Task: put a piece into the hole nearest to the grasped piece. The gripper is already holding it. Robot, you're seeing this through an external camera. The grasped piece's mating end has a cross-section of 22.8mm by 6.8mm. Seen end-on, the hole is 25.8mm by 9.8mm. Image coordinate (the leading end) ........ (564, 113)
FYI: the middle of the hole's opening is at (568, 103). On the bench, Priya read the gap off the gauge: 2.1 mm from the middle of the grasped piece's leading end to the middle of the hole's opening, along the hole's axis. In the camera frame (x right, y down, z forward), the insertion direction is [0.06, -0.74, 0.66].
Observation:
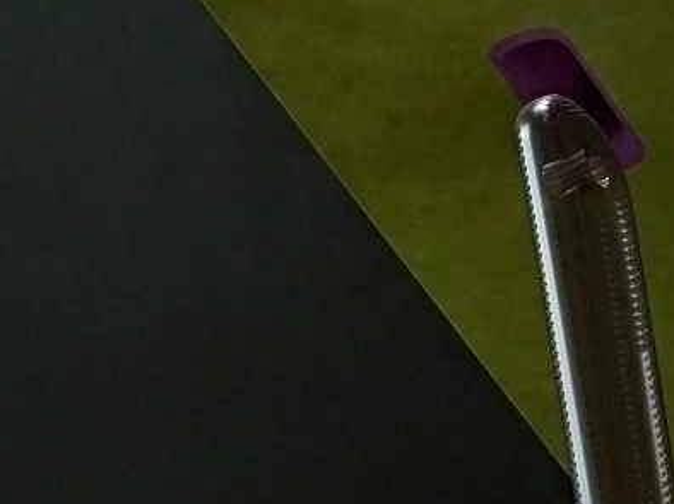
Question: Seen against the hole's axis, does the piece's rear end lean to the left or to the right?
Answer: right
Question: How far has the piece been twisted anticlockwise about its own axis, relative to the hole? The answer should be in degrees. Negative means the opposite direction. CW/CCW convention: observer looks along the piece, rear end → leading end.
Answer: +4.5
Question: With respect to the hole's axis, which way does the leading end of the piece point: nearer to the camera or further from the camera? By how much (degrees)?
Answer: nearer, 6.2°
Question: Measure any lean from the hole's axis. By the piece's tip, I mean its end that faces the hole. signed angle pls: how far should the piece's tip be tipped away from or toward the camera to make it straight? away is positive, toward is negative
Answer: +6.2°
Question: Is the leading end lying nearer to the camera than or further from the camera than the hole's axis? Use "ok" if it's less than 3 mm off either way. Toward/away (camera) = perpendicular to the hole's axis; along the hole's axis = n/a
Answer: ok
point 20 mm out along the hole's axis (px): (564, 212)
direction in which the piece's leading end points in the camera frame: [-0.09, -0.81, 0.58]
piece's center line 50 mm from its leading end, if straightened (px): (554, 394)
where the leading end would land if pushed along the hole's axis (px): (565, 102)
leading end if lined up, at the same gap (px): (568, 115)
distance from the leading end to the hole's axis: 0.5 mm
